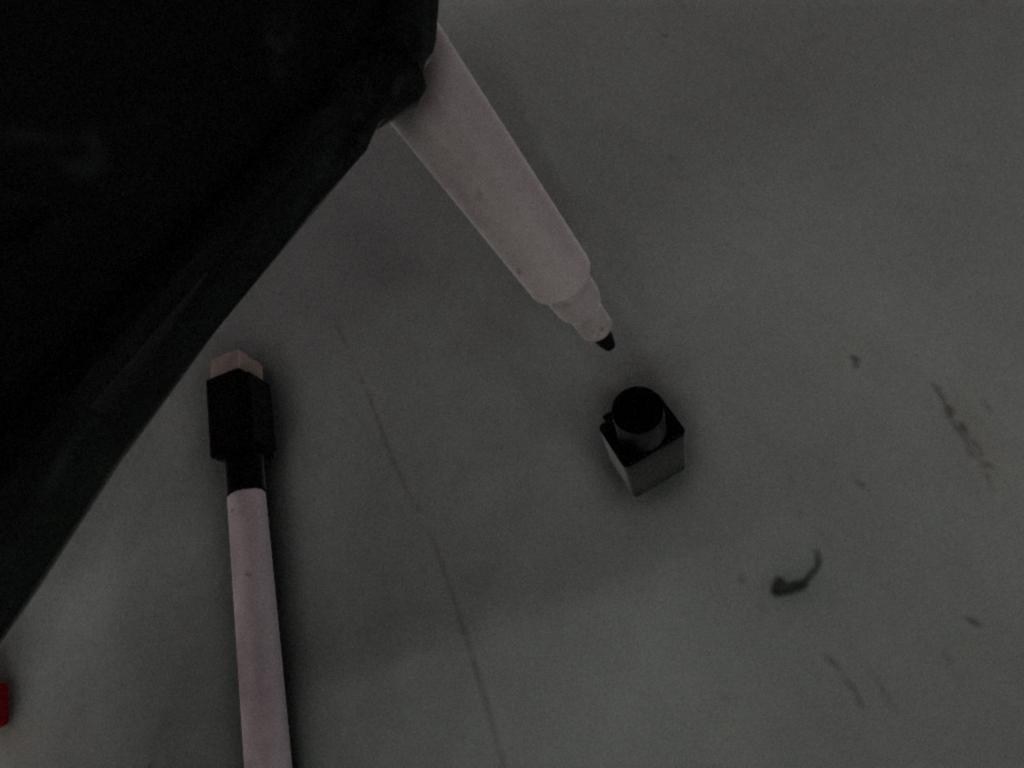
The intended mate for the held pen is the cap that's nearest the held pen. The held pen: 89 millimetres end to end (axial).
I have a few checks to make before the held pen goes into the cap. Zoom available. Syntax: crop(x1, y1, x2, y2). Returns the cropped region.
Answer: crop(490, 220, 740, 470)
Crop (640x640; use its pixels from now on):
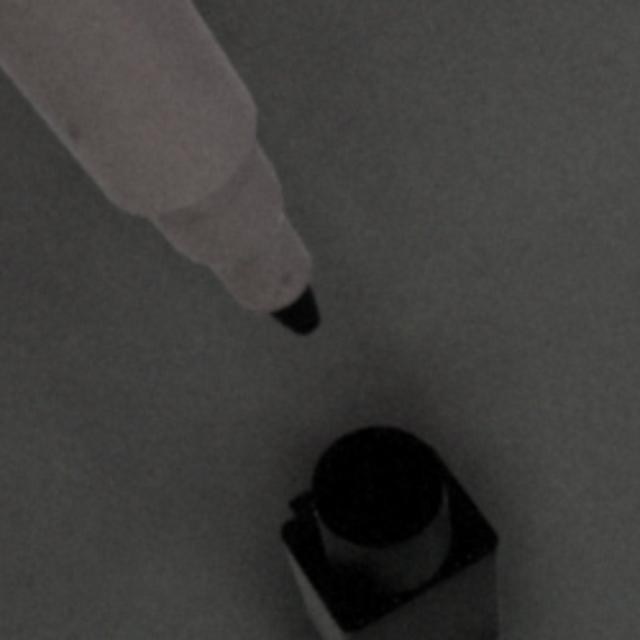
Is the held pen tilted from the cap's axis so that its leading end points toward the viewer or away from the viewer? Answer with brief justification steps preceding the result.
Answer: Leading end at (307, 324)
20 mm back along its center line: (162, 124)
If it were straight, that would be at (261, 138)
The difference has a component of 47.2 px away from the viewer
At about 16.06 px/mm, that's 47.2 / 16.06 = 2.9 mm
Its upper end leans asin(2.9 / 20) = 8° that way, so its leading end points toward the viewer
Final answer: Toward
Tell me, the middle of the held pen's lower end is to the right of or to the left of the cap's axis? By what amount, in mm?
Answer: Left, 2.1 mm
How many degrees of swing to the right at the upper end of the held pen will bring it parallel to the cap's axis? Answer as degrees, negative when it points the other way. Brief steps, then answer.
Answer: Leading end at (307, 324)
20 mm back along its center line: (162, 124)
If it were straight, that would be at (261, 138)
The difference has a component of 94.8 px to the left
At about 19.84 px/mm, that's 94.8 / 19.84 = 4.8 mm
Its upper end leans asin(4.8 / 20) = 14° that way, so its leading end points to the right
Final answer: 14
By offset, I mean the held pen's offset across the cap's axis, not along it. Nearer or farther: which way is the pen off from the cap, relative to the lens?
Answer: Farther
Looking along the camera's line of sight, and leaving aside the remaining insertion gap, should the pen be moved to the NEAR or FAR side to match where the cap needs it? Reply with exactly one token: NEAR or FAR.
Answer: NEAR
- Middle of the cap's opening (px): (376, 484)
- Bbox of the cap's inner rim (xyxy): [323, 436, 430, 534]
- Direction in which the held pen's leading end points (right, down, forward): [0.49, 0.47, 0.73]
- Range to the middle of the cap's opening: 11.1 cm
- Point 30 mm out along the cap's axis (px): (333, 273)
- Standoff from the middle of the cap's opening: 18.0 mm
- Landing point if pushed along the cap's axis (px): (336, 442)
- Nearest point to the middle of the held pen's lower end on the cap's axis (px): (354, 372)
